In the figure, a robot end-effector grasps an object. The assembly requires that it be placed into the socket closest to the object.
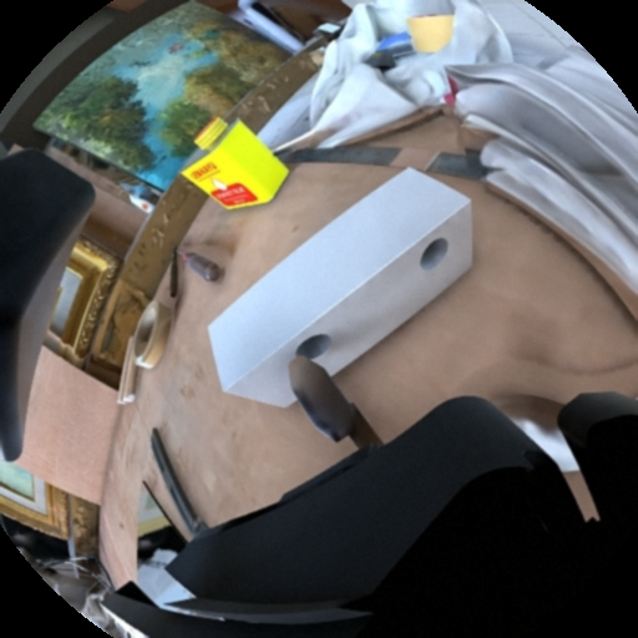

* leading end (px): (295, 361)
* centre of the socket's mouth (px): (313, 347)
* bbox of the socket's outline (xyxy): [295, 334, 331, 360]
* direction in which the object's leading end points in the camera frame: [-0.56, -0.72, 0.42]
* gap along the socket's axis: 3.4 mm
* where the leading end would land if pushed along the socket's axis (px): (293, 355)
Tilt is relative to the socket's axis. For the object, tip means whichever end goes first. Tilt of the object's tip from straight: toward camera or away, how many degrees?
Toward, 11°
